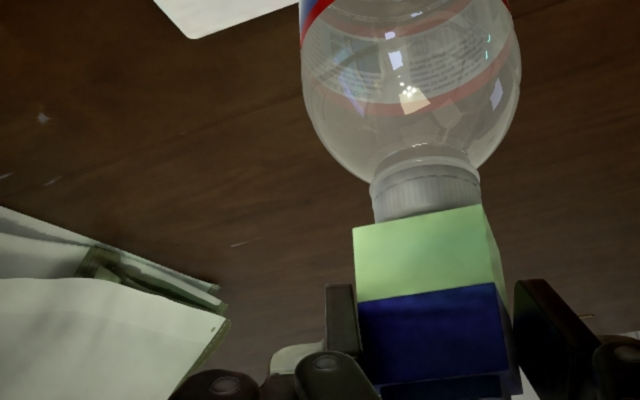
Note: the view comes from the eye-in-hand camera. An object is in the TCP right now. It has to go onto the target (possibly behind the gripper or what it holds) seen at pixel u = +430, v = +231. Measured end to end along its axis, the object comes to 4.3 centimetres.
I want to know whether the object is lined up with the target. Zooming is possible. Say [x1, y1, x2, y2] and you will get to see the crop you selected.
[260, 100, 560, 400]
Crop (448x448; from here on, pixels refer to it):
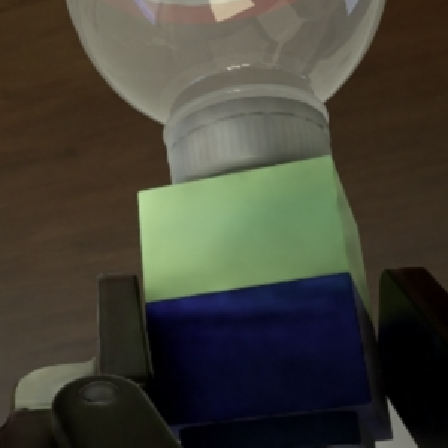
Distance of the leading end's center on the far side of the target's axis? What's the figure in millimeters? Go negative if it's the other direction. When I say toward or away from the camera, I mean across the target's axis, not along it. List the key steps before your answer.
Leading end at [252, 208], target at [254, 196]
Gap along the axis ≈ 1.2 mm
Pushed straight on, it lands at [251, 202]
Its miss has a component of 5.4 px to the far side
Scale that way ≈ 2.39 px/mm
Offset = 5.4 / 2.39 = 2.3 mm
=> 2.3
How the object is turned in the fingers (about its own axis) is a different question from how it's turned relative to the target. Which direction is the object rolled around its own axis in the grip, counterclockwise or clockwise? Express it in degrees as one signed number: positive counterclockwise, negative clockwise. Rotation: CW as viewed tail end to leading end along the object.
21
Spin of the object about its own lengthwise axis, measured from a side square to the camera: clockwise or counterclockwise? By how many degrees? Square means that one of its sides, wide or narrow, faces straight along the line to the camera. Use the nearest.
counterclockwise, 10°
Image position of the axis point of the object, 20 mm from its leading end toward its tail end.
[266, 319]
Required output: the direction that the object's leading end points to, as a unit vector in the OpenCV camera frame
[-0.04, -0.89, 0.45]
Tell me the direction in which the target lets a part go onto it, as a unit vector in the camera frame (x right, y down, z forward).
[-0.04, -0.88, 0.47]
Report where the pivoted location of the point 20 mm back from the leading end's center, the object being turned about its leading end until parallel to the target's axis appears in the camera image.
[267, 318]
